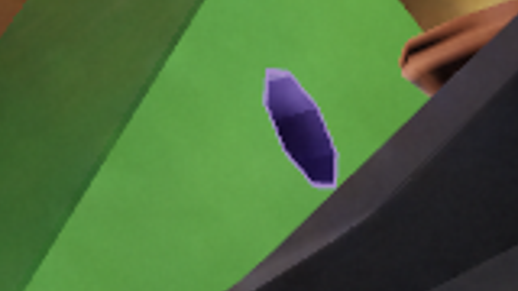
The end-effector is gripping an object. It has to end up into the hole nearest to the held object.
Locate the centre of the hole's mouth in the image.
(301, 128)
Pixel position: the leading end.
(419, 97)
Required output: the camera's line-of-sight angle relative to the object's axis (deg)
52
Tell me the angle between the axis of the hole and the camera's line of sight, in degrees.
49
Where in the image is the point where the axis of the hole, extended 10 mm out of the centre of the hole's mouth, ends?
(411, 100)
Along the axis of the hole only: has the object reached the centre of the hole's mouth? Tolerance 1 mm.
No
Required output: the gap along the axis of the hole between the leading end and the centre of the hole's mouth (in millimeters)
16.8
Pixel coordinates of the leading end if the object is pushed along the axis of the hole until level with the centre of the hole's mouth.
(224, 147)
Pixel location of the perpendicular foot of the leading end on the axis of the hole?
(491, 80)
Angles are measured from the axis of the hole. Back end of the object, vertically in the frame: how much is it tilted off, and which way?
5°, up
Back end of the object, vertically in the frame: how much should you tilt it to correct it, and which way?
5°, down
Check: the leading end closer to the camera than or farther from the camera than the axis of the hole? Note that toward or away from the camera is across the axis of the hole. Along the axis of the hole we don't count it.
Closer
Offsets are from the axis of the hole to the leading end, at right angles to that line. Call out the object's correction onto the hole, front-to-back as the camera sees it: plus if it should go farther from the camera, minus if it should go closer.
+7.9 mm
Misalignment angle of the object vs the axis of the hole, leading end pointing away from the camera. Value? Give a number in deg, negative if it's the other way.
1
